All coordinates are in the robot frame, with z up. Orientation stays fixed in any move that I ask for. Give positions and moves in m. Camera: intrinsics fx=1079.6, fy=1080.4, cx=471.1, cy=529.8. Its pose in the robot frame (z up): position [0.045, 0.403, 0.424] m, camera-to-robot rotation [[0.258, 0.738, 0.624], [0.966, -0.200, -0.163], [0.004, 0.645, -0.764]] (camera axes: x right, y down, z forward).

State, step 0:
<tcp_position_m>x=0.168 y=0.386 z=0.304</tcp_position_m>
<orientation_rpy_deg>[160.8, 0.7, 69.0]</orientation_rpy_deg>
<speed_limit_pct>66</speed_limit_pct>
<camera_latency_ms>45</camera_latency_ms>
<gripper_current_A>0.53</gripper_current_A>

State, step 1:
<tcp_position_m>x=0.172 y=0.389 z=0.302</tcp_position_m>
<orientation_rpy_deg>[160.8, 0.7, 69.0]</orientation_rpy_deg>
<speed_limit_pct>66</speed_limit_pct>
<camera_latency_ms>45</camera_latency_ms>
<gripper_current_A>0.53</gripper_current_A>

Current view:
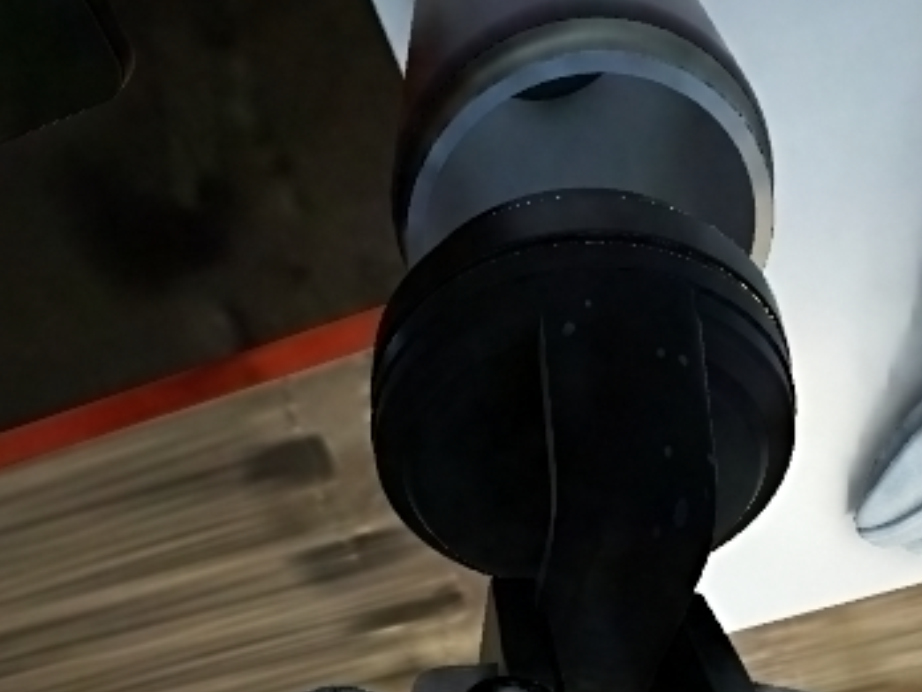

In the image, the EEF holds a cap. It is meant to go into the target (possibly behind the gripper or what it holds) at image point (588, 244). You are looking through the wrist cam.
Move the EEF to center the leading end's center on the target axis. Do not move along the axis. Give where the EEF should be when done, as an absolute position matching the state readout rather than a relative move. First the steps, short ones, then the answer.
Now at x=0.172 y=0.389 z=0.302
Move by x=-0.006 y=0.007 z=0.000
x: 0.172 - 0.006 = 0.166
y: 0.389 + 0.007 = 0.396
z: 0.302 + 0.000 = 0.302
=> x=0.166 y=0.396 z=0.302

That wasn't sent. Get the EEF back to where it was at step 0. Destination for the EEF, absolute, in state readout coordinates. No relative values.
x=0.168 y=0.386 z=0.304

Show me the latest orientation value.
[160.8, 0.7, 69.0]
